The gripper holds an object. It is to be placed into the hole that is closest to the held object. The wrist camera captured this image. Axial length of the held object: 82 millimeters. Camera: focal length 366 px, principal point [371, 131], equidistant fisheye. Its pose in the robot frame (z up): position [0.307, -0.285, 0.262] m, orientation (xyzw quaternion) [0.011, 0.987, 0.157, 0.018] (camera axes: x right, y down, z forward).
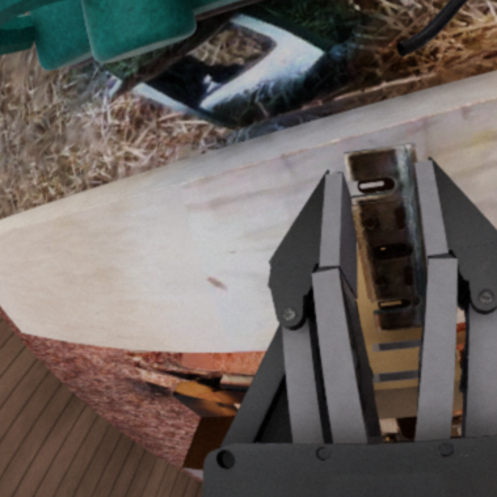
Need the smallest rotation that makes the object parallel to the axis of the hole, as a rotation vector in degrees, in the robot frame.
[-10, -1, 0]
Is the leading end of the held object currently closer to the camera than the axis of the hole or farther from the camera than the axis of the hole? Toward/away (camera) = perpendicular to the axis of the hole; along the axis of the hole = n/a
Farther
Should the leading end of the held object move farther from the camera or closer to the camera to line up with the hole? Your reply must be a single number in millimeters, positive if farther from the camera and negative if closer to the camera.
-2.9
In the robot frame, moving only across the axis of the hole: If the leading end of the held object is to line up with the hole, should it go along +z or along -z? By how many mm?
2.9 mm +z
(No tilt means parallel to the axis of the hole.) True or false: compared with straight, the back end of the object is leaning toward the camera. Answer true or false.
false
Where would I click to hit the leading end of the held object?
[406, 327]
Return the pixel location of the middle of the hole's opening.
[409, 344]
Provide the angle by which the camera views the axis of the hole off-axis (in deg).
38
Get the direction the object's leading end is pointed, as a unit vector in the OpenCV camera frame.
[0.15, 0.98, 0.13]
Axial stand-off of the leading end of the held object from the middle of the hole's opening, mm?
8.8 mm
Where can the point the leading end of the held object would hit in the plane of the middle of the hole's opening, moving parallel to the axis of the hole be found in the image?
[408, 339]
